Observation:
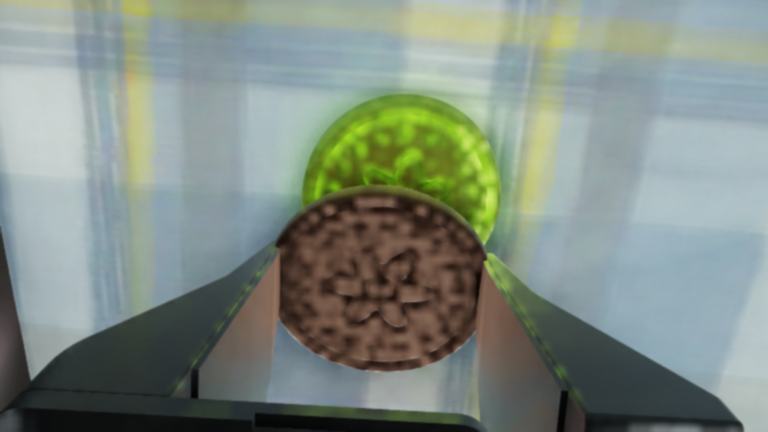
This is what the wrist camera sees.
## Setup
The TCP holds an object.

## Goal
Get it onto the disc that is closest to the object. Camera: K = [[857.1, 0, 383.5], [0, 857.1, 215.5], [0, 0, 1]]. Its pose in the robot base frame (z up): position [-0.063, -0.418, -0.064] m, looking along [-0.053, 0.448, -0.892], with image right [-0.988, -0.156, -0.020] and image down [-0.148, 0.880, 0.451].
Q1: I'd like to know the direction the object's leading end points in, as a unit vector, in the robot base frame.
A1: [-0.01, 0.00, -1.00]

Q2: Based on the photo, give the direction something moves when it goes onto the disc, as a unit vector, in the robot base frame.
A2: [0.00, 0.00, -1.00]

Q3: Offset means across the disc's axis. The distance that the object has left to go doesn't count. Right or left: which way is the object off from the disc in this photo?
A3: It's off to the left.

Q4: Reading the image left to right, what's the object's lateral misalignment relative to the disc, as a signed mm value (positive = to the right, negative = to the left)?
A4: -4.5 mm

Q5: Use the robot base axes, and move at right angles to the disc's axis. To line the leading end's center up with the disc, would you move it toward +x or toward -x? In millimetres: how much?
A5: -x, 2.8 mm

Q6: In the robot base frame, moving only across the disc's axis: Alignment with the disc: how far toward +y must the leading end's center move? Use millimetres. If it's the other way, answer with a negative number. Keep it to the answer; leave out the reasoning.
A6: -13.0

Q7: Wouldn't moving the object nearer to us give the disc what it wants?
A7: Yes

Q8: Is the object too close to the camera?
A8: No.

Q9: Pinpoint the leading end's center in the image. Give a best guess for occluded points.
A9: [379, 274]

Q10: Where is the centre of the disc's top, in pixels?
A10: [402, 203]

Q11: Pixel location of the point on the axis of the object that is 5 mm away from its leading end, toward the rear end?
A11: [378, 286]

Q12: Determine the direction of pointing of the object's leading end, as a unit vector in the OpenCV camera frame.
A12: [0.03, -0.45, 0.89]

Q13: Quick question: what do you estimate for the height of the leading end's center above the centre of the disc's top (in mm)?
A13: 10.2 mm

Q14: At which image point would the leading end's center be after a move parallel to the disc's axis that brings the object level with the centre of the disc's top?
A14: [380, 251]
